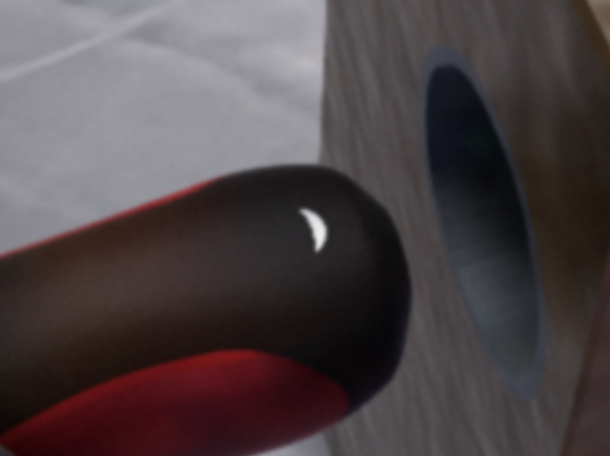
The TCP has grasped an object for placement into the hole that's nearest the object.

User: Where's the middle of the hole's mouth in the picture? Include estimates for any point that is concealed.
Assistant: (479, 218)
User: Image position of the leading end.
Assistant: (398, 255)
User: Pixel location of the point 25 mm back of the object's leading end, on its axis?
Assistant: (57, 382)
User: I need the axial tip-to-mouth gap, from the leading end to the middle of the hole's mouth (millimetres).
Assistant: 4 mm
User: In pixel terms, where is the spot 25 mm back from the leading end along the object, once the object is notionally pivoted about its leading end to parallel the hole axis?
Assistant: (52, 363)
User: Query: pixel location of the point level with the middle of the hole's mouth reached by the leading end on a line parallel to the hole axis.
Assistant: (449, 239)
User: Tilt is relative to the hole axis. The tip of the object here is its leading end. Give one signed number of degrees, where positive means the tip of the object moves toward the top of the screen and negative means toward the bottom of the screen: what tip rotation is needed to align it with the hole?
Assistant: -3
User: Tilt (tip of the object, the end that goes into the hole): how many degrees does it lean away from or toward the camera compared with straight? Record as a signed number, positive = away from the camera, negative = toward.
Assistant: -5°
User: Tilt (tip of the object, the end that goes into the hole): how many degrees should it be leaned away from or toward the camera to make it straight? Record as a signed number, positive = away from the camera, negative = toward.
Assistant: 5°
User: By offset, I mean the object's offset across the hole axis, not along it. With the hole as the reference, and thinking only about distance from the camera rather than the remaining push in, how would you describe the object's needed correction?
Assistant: Closer to the camera
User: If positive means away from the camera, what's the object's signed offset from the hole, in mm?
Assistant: +10 mm
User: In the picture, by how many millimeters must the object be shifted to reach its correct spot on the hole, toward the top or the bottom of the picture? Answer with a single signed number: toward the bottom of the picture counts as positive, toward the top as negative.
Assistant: -1 mm
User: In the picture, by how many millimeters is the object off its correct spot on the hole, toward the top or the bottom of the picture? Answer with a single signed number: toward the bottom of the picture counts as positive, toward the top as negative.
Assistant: +1 mm
